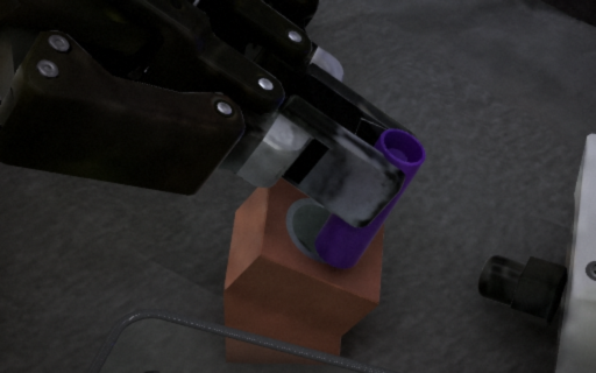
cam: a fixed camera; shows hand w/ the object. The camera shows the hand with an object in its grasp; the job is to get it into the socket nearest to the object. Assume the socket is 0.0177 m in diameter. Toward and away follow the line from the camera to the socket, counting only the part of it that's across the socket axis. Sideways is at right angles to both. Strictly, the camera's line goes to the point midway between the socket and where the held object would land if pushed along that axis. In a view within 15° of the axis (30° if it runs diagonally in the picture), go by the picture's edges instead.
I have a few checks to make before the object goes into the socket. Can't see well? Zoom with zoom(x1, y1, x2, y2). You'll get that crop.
zoom(260, 150, 480, 370)
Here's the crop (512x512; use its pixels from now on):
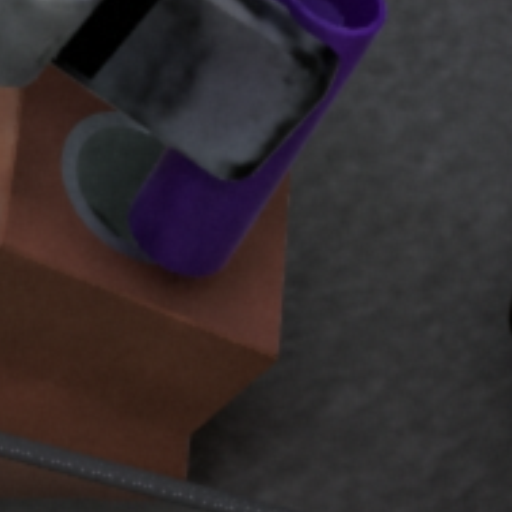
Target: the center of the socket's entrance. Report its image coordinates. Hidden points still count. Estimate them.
(137, 187)
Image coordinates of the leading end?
(178, 233)
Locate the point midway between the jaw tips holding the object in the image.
(300, 74)
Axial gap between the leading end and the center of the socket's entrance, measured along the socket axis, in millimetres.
2.3 mm
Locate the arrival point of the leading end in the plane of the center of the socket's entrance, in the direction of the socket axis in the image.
(169, 242)
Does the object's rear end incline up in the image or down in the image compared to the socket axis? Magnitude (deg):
10° up
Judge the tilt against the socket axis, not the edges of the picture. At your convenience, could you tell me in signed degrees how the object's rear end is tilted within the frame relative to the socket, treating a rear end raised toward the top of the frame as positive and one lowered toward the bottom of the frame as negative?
+10°
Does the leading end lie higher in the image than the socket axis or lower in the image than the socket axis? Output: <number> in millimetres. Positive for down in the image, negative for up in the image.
+7.8
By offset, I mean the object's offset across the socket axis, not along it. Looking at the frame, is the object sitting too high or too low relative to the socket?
Too low
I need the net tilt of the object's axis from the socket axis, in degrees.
11
